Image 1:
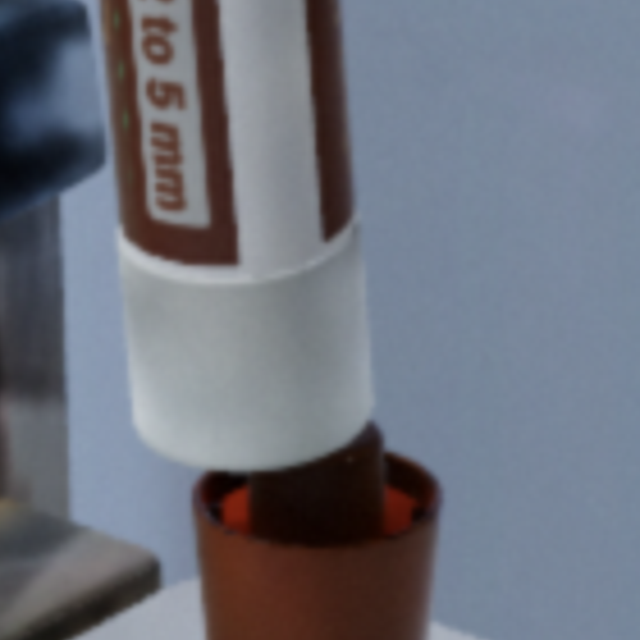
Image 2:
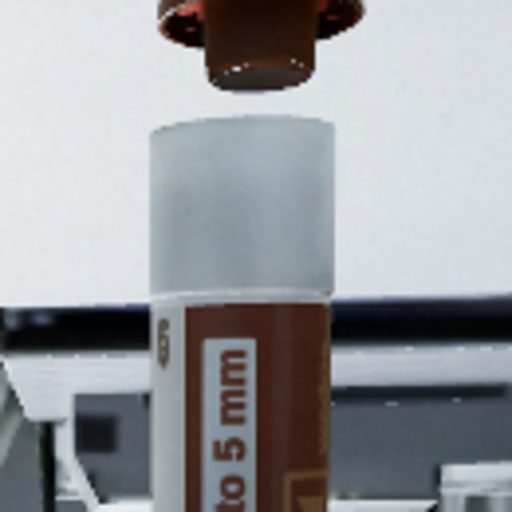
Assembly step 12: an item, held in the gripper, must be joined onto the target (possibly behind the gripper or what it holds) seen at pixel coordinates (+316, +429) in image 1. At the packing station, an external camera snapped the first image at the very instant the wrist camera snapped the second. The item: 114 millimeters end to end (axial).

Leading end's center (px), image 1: (254, 414)
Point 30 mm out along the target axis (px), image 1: (315, 56)
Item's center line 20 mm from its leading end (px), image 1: (234, 174)
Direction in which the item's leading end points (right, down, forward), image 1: [0.08, 0.88, 0.46]
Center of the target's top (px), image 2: (260, 81)
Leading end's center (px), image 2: (241, 129)
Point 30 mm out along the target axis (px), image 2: (263, 405)
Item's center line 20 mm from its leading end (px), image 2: (240, 339)
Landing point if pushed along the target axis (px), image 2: (241, 98)
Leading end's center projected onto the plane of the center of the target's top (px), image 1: (254, 450)
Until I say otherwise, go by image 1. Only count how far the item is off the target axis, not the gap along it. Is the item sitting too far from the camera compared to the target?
No
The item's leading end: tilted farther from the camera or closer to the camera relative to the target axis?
Farther
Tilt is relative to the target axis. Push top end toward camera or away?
away
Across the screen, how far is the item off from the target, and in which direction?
4.7 mm to the left
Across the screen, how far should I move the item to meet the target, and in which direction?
4.7 mm to the right
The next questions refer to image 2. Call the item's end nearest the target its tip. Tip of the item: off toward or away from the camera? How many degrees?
Toward, 5°
